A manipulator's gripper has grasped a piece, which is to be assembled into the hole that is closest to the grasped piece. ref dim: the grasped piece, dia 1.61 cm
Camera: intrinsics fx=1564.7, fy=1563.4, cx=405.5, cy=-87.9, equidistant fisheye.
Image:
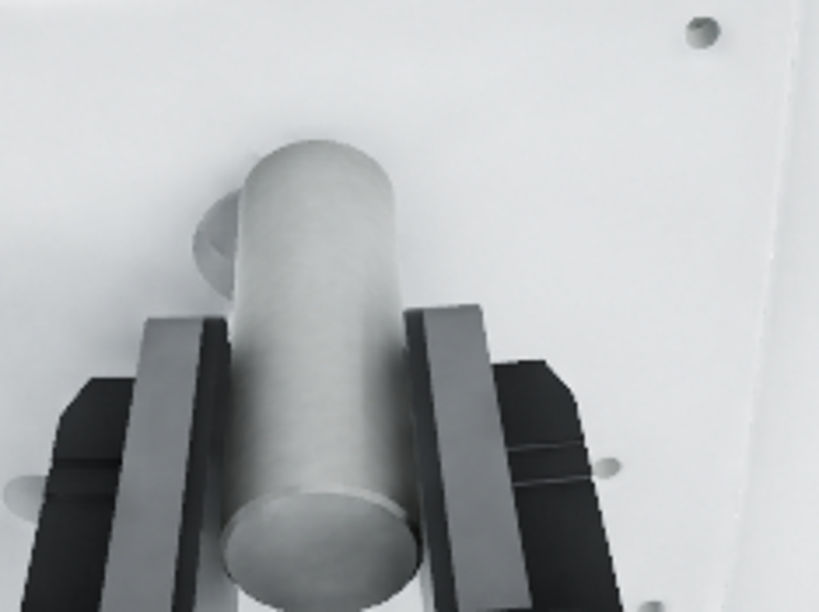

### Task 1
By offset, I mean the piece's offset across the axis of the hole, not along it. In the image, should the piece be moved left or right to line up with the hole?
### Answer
Left
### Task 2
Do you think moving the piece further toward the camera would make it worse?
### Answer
Yes
